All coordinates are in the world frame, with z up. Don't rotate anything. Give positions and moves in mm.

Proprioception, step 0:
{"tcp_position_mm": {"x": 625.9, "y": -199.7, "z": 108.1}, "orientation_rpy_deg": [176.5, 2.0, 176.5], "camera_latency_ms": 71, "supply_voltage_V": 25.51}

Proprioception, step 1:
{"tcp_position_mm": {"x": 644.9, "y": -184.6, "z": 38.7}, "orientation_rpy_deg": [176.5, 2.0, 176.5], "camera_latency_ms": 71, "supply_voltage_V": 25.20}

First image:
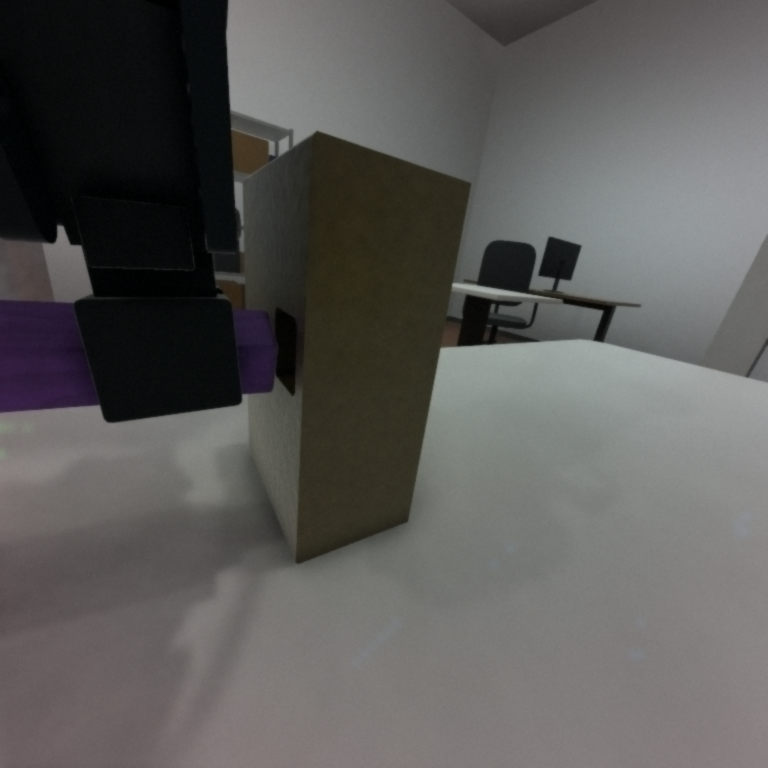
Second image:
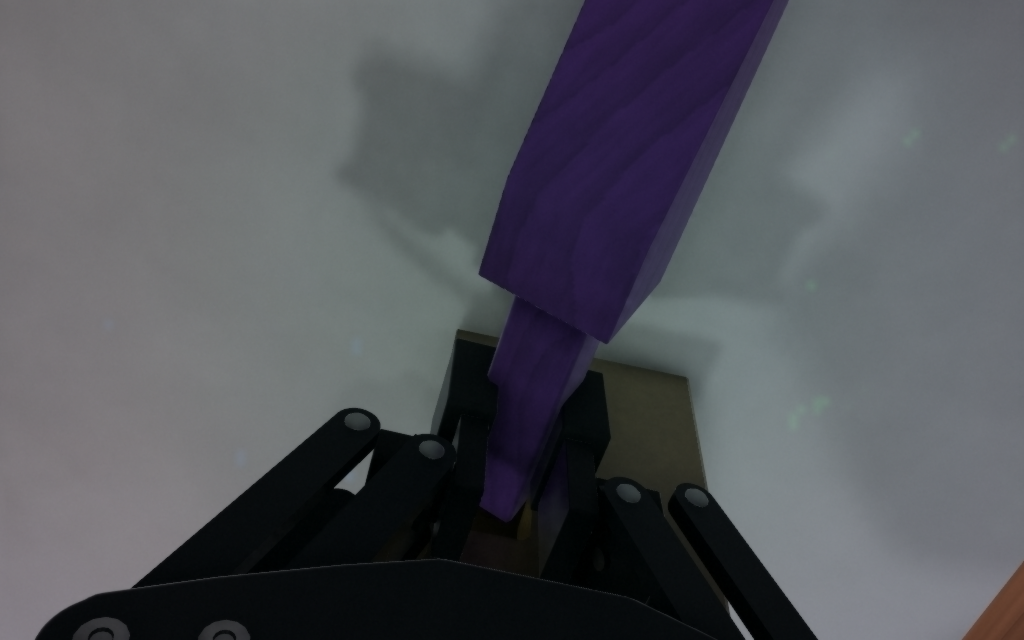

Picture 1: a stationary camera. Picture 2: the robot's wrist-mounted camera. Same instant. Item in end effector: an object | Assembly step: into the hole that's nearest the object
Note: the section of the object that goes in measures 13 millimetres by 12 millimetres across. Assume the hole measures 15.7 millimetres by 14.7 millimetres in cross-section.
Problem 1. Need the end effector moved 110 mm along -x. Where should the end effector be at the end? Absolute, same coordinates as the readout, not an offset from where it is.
{"x": 534.9, "y": -184.6, "z": 38.7}
